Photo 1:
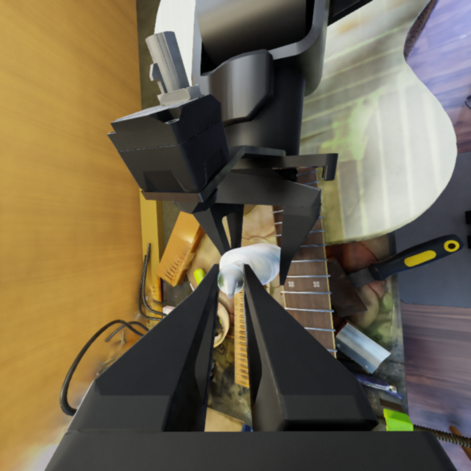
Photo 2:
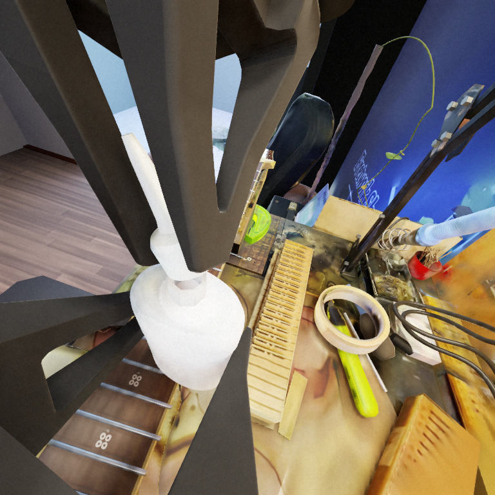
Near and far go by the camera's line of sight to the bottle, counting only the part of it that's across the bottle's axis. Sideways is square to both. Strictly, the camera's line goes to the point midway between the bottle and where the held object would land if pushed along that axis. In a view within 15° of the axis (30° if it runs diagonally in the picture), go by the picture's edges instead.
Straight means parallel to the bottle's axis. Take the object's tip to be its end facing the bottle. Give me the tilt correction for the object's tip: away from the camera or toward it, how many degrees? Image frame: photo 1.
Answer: Toward the camera, 22°

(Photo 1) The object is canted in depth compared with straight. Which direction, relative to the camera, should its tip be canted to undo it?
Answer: Toward the camera

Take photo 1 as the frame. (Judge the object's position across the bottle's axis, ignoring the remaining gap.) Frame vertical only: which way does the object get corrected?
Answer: Toward the top

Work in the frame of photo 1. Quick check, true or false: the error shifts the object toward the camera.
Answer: False

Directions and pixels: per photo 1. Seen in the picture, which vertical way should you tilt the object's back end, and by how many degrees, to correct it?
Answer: Up, 12°

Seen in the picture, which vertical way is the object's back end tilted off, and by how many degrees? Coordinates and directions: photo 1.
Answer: Down, 12°

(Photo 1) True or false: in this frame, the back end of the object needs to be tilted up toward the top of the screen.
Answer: True
